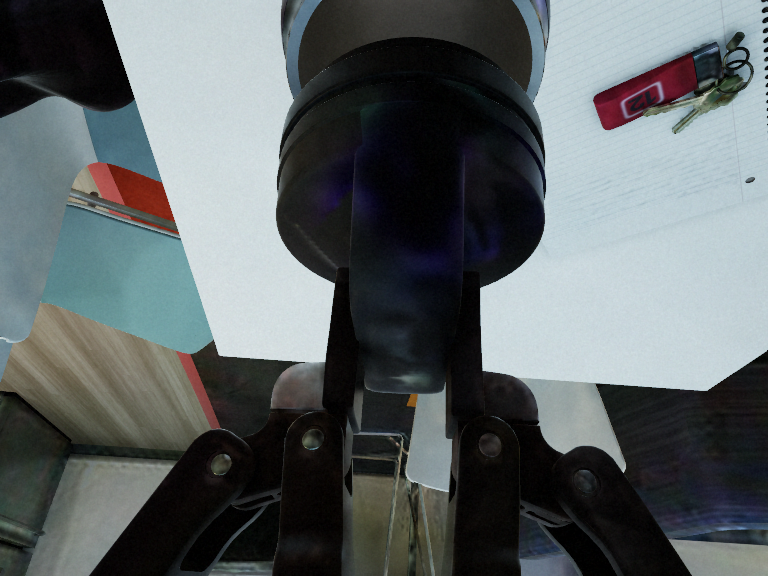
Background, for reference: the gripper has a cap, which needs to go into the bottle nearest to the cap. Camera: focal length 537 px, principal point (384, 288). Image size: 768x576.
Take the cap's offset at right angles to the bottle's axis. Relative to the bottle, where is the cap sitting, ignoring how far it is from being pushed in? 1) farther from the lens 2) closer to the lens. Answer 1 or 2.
1
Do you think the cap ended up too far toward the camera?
No
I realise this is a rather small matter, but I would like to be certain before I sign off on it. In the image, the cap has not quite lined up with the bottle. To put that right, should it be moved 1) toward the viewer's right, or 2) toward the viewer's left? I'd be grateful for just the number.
1
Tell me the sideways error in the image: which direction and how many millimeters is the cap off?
Left, 0.8 mm
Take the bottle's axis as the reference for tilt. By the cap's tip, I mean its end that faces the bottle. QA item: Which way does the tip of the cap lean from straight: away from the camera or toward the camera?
The tip leans 6° toward the camera.
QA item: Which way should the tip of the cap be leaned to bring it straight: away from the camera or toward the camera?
The tip should be leaned 6° away from the camera.
